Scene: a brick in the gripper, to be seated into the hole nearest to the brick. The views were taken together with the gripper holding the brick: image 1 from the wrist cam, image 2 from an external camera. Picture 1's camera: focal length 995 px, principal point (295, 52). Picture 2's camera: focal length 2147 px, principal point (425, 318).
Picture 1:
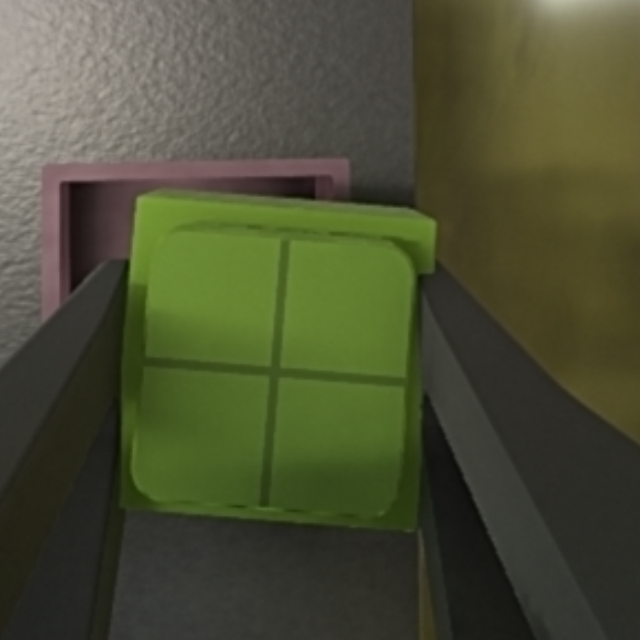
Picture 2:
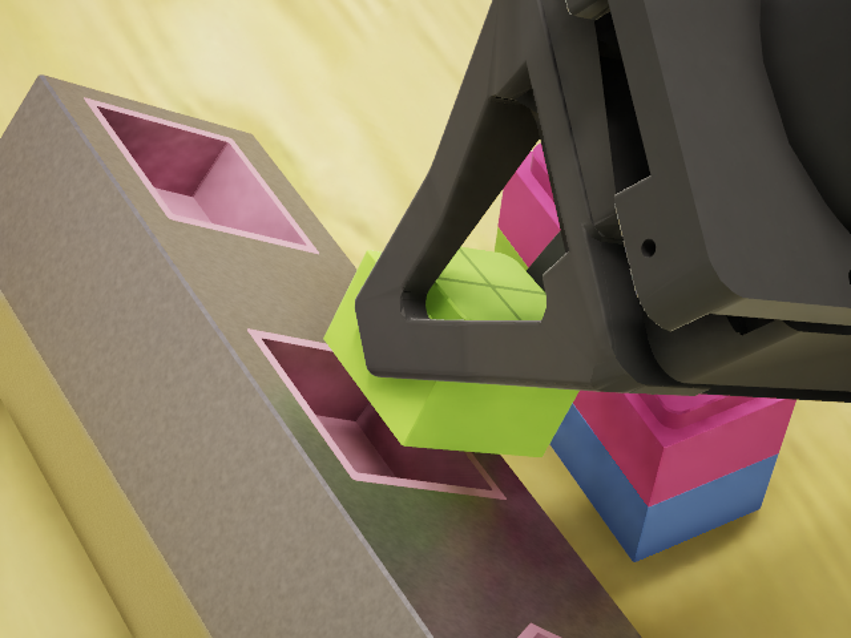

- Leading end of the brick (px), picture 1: (275, 328)
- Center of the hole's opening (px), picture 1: (199, 315)
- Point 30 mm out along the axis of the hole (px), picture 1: (213, 385)
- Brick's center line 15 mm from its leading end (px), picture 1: (275, 353)
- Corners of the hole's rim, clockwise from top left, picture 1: (59, 180), (333, 174), (335, 445), (59, 462)
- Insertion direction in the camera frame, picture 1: [-0.14, 0.03, 0.99]
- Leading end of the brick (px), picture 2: (432, 397)
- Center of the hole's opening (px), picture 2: (377, 414)
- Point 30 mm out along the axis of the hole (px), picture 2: (471, 284)
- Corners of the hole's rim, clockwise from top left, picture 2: (260, 337), (397, 363), (493, 490), (356, 472)
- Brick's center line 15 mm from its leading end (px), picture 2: (468, 329)
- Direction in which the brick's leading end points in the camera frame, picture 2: [-0.42, 0.81, 0.40]
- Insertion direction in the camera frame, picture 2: [-0.54, 0.76, 0.36]
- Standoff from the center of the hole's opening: 6 mm
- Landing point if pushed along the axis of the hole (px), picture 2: (414, 422)
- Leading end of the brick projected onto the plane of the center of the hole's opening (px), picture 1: (270, 316)

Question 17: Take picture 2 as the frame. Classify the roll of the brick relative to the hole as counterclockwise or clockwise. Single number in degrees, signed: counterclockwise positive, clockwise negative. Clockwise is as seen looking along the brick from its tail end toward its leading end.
-5

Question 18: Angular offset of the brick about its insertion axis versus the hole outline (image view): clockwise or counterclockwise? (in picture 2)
clockwise

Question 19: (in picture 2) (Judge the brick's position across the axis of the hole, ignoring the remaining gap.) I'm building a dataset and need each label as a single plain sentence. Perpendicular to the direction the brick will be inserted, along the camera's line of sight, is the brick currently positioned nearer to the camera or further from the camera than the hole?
It is positioned further from the camera.

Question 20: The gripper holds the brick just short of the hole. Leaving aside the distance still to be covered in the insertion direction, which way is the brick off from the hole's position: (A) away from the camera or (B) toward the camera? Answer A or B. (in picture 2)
A

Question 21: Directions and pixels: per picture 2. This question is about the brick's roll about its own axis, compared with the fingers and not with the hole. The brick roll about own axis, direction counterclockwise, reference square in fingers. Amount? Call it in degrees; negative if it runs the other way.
-5

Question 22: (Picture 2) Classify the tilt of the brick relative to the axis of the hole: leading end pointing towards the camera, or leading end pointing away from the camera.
Away

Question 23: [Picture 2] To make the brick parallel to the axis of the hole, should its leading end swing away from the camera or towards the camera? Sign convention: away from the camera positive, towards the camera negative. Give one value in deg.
-3

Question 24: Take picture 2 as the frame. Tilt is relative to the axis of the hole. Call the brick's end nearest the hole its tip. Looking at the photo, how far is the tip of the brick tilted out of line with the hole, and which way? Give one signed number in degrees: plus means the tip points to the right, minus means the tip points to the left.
7°

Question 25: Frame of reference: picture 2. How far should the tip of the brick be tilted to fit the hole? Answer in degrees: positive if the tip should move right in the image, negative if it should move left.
-7°

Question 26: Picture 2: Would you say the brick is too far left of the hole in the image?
No

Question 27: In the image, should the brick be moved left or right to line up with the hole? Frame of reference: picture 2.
Left
